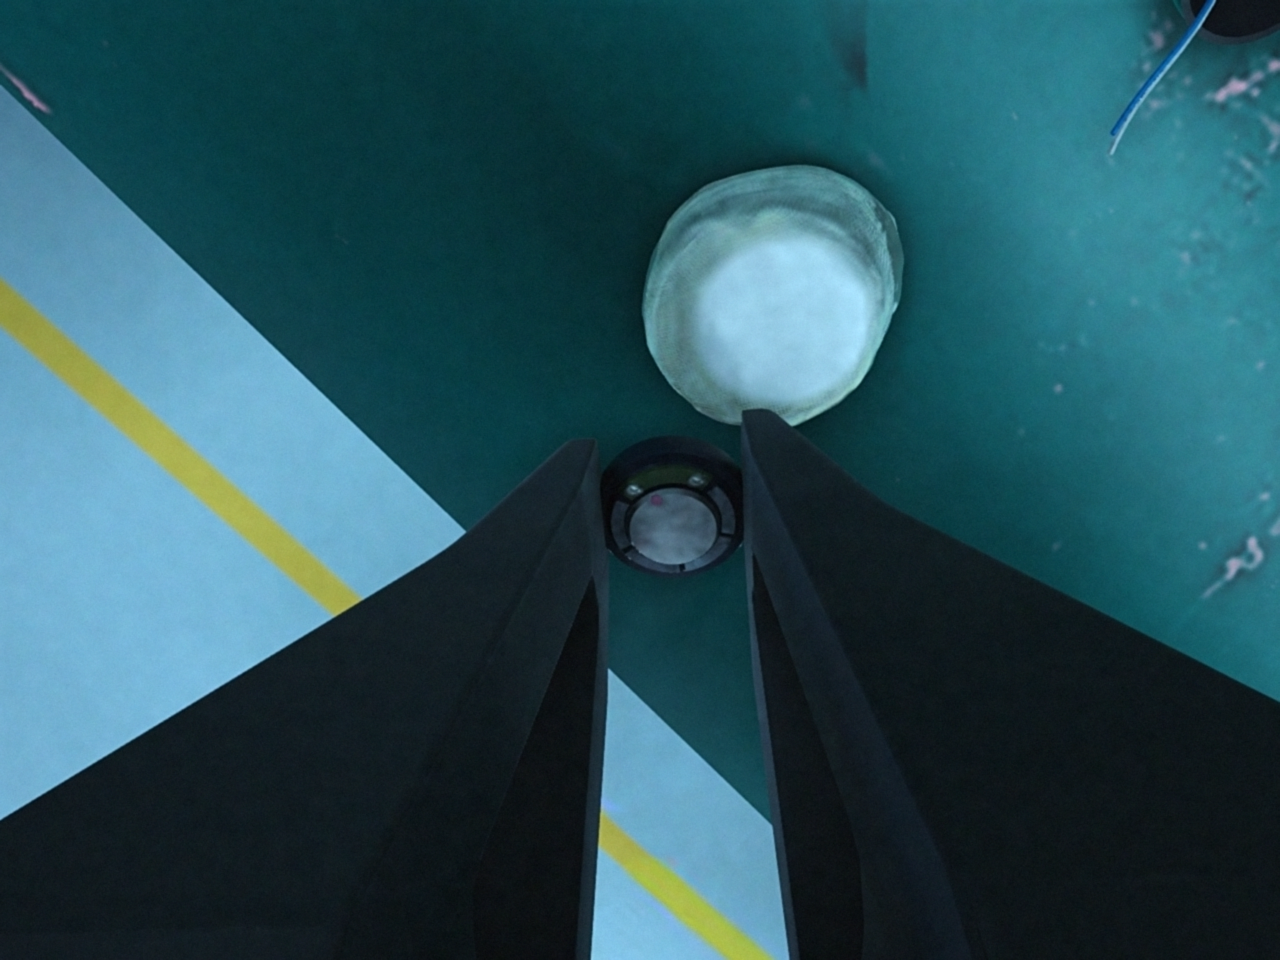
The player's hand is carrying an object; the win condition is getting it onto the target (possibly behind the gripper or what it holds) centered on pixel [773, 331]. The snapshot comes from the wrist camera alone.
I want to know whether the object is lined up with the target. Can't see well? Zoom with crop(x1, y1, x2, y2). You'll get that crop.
crop(480, 130, 1230, 880)
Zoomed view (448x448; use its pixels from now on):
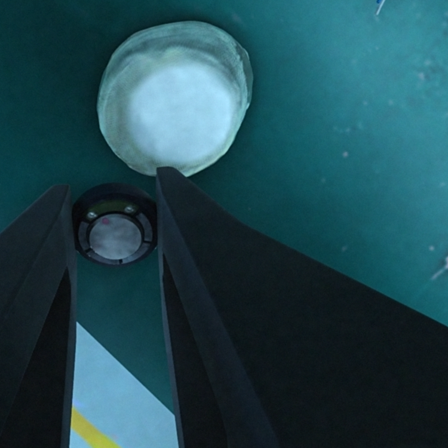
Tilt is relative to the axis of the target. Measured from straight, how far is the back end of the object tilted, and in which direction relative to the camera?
3°, away from the camera
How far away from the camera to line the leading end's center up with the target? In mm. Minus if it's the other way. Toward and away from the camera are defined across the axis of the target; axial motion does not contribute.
-16.4
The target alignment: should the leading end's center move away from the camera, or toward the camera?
toward
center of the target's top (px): (175, 120)
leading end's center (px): (115, 221)
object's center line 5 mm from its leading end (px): (115, 238)
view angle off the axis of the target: 23 degrees
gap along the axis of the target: 3.2 mm
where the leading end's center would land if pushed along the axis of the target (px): (115, 212)
